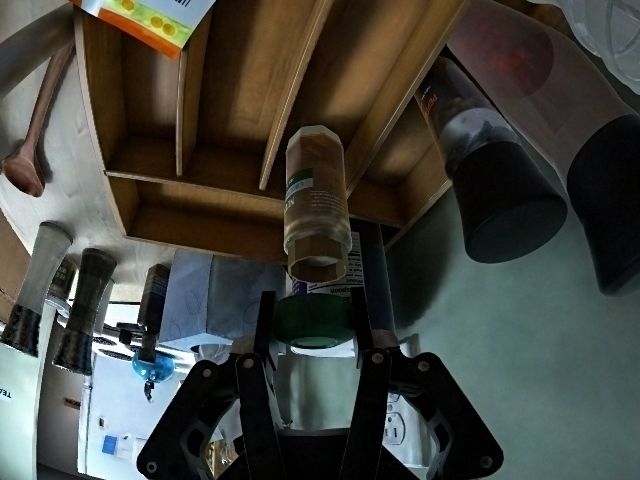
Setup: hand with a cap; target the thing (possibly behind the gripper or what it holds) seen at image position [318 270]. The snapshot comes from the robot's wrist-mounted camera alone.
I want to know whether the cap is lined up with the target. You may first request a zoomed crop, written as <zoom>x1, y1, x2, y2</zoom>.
<zoom>230, 200, 390, 360</zoom>
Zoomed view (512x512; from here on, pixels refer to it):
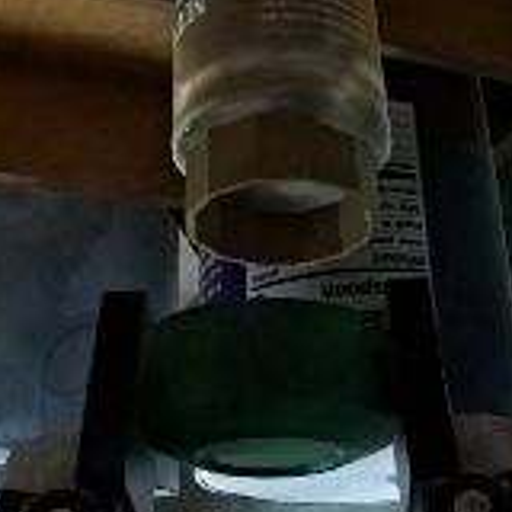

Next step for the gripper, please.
Move the cap 2.7 mm right and 6.8 mm away from the camera. Then push it straight on.

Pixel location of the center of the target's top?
[281, 227]

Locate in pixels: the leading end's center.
[268, 348]

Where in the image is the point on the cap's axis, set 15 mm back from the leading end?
[270, 437]

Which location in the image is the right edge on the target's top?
[380, 224]

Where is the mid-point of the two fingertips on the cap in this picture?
[269, 315]

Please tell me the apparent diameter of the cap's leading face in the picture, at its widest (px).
255 px

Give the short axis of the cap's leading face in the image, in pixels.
92 px

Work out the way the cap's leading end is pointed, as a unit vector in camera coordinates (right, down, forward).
[-0.02, -0.82, 0.57]

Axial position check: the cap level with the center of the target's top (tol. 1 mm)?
No

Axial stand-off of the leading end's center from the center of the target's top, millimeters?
25.3 mm

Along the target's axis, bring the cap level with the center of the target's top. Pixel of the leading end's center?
[266, 209]

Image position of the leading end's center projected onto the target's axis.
[285, 361]
